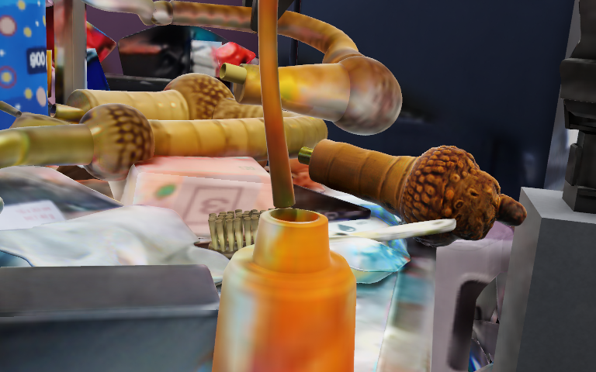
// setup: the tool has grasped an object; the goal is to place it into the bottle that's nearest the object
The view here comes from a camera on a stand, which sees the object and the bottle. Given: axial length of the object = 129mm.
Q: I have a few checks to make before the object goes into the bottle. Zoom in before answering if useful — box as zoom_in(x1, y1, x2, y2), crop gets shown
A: zoom_in(220, 140, 340, 260)
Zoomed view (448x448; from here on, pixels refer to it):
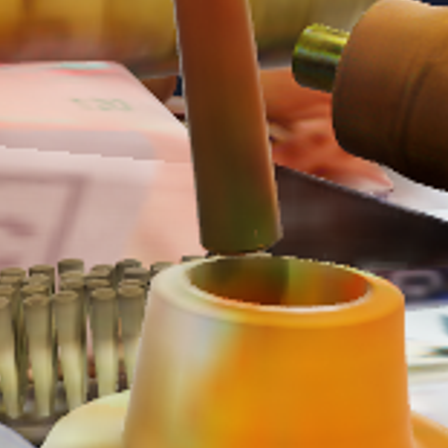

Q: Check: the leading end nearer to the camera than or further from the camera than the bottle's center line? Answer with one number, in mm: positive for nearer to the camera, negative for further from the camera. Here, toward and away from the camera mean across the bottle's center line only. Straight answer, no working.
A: -4.2

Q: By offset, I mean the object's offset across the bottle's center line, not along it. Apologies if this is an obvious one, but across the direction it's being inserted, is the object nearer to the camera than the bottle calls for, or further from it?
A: further

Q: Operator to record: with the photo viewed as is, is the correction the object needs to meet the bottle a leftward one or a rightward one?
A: Rightward

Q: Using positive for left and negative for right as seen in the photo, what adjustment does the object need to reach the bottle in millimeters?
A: -3.3 mm

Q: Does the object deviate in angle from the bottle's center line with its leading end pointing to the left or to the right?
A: Right

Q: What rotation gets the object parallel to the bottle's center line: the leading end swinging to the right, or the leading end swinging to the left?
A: Left

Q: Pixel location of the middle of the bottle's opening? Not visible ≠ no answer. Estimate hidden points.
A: (278, 281)

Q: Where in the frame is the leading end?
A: (241, 250)

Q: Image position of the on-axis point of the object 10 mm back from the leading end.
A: (234, 130)

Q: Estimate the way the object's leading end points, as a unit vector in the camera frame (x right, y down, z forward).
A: [0.05, 0.99, 0.16]

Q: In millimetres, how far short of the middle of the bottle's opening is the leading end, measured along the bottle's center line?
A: 1.2 mm

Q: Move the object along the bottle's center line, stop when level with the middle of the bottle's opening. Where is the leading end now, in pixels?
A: (240, 264)
